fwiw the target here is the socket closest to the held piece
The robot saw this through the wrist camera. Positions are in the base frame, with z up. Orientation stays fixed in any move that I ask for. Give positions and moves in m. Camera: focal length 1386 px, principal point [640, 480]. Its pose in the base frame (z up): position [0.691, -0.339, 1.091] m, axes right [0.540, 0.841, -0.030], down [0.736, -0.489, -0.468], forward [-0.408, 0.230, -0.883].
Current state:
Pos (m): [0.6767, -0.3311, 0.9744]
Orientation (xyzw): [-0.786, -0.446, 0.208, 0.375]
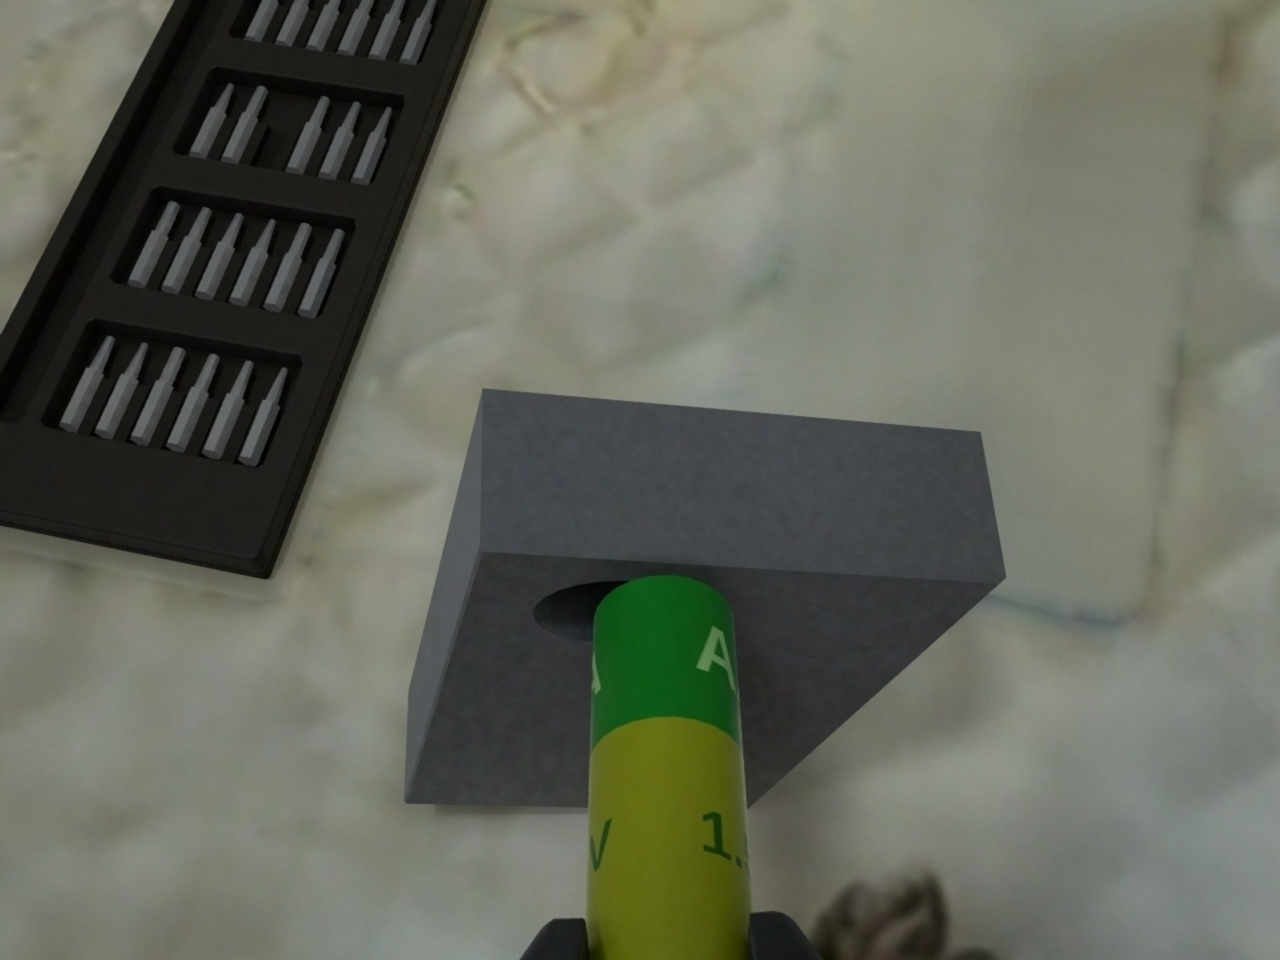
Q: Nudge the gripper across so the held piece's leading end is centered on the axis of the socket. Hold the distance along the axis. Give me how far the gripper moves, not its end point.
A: [-0.0027, -0.0047, -0.0076]

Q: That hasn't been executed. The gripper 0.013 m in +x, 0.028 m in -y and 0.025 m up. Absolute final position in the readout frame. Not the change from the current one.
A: [0.6897, -0.3591, 0.9994]
